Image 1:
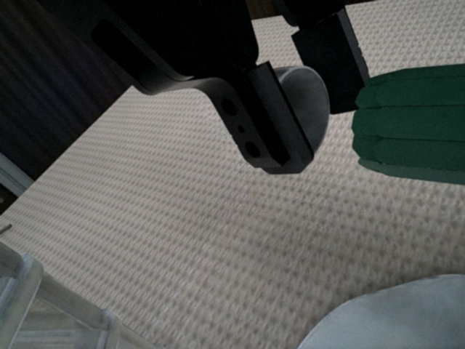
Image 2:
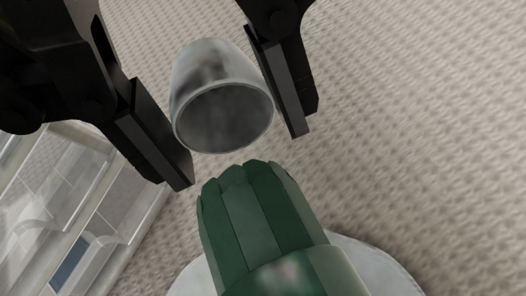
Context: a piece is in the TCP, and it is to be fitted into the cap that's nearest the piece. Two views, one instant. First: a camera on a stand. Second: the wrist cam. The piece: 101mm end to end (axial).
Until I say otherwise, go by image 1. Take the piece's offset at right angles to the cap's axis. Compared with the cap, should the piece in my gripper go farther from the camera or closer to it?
It should go farther from the camera.

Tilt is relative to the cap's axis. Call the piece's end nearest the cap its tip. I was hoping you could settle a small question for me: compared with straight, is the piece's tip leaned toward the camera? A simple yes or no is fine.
Yes

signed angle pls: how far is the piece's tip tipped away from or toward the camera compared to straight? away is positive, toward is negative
-4°

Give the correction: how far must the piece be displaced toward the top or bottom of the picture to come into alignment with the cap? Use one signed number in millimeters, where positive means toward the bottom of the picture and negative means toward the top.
-1.1 mm

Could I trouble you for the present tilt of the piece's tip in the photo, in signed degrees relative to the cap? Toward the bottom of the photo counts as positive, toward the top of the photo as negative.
+2°

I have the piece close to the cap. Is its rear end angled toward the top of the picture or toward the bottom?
Top
